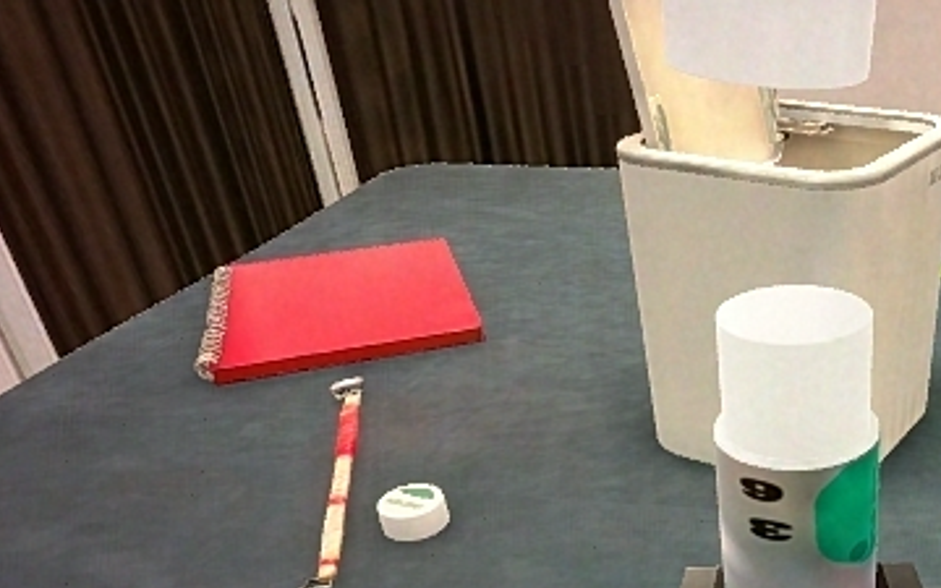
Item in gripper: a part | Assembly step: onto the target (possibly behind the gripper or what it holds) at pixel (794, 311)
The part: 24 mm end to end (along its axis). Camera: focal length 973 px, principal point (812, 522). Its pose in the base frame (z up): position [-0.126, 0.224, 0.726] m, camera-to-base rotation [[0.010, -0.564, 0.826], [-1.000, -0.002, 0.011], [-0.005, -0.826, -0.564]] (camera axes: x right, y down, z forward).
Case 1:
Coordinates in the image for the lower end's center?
(766, 67)
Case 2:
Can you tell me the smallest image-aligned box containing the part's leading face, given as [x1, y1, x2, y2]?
[663, 48, 867, 89]
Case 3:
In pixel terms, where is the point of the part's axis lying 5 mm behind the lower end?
(768, 19)
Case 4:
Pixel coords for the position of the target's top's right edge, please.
(873, 310)
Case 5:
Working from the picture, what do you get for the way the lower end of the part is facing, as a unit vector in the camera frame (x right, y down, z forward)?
[-0.08, 0.82, 0.56]
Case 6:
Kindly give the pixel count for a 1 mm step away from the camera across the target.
3.0
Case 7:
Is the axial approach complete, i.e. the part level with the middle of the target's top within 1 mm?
no
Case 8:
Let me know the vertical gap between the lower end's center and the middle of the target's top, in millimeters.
28.3 mm
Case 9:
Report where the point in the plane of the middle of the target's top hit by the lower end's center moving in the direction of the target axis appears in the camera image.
(773, 302)
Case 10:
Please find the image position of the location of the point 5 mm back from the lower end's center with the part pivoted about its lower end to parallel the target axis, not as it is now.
(765, 18)
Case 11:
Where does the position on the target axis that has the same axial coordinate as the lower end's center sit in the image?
(790, 72)
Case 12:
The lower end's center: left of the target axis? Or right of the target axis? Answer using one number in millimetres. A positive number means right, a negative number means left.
-2.7
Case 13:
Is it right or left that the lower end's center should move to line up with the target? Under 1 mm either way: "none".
right
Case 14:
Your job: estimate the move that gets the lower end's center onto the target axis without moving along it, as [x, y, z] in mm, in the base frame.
[-3.0, -2.8, 0.0]
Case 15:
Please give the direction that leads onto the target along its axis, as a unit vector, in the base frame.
[0.00, 0.00, -1.00]
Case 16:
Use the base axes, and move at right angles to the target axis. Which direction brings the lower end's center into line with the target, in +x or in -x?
-x
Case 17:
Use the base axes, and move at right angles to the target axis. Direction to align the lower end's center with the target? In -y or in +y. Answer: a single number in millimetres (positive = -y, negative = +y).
2.8
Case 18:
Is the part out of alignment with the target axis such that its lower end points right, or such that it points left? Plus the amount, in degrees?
left, 4.9°
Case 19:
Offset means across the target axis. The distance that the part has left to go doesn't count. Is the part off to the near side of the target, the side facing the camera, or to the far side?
far
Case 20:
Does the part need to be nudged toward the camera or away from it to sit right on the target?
Toward it
